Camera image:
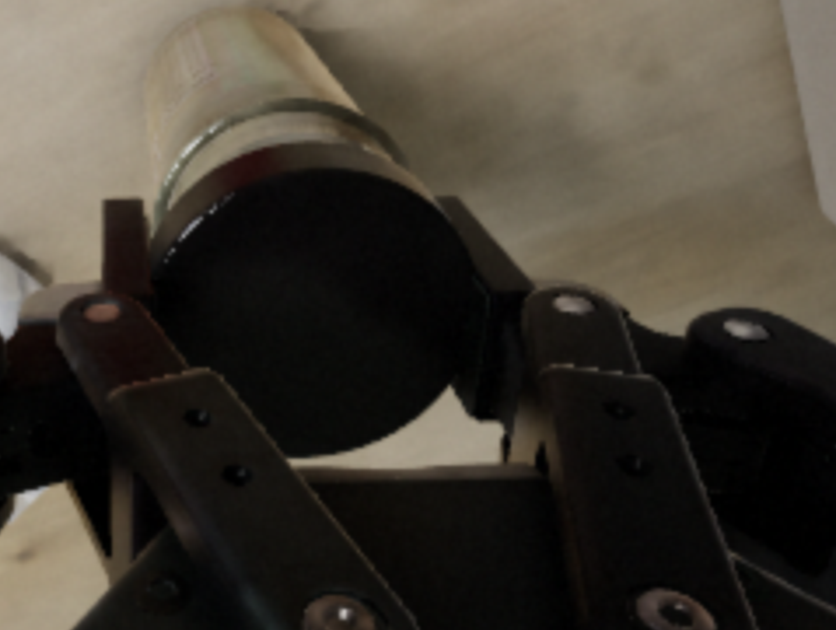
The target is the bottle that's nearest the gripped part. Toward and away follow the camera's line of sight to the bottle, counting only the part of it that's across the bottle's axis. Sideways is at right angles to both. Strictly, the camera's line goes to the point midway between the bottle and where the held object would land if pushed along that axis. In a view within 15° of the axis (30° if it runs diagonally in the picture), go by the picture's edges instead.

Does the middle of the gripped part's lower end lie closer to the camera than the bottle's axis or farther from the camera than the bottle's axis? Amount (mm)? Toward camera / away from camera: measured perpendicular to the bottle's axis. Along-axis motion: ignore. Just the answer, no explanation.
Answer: closer, 5 mm
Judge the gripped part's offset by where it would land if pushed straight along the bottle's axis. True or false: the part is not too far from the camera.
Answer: True
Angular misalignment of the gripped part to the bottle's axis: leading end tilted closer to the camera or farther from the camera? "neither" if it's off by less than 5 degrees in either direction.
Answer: neither
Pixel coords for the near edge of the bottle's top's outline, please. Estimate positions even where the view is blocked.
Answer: (252, 141)
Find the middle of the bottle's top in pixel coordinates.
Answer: (295, 250)
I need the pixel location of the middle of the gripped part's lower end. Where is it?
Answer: (297, 287)
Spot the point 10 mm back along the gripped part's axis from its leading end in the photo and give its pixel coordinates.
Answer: (309, 320)
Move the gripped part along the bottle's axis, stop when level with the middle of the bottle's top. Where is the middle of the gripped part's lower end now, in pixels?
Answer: (276, 232)
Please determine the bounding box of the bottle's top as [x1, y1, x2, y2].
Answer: [170, 132, 420, 357]
